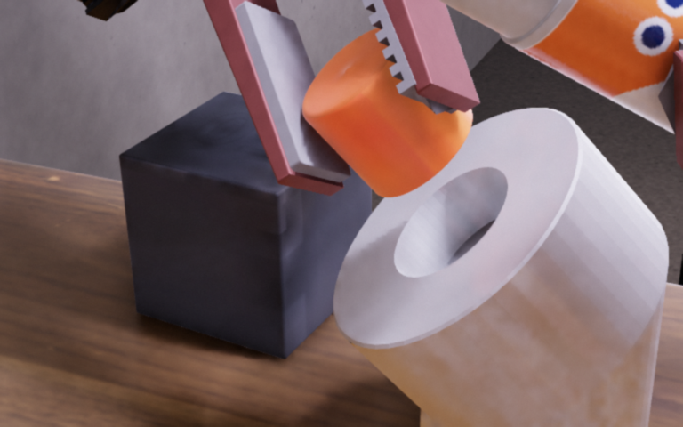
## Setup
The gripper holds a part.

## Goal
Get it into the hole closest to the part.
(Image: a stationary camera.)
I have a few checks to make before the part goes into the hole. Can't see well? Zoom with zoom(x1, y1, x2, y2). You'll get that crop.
zoom(260, 0, 580, 320)
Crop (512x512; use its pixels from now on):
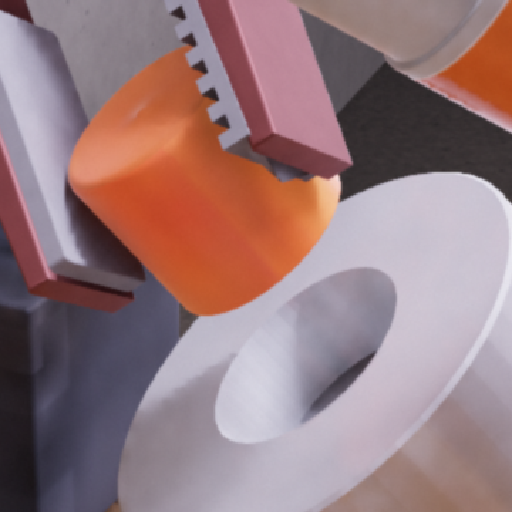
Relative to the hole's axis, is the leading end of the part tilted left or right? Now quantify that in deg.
0 deg
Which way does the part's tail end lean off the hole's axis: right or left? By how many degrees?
0 deg
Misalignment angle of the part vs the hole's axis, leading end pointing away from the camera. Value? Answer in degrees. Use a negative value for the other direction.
+1
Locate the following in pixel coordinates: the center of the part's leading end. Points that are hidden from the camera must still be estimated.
[259, 238]
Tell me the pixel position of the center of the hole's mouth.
[303, 353]
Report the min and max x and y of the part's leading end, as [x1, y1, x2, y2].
[181, 163, 341, 316]
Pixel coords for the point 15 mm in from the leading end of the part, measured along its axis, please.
[188, 163]
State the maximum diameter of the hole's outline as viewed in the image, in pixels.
229
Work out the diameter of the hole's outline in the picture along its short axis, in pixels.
106
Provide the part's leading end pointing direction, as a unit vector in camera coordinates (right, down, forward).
[0.65, 0.64, 0.42]
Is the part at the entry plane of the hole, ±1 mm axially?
No
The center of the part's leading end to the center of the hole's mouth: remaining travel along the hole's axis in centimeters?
1.71 cm
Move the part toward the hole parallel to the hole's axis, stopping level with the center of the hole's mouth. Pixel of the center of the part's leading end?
[337, 321]
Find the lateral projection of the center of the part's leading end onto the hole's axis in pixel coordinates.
[225, 271]
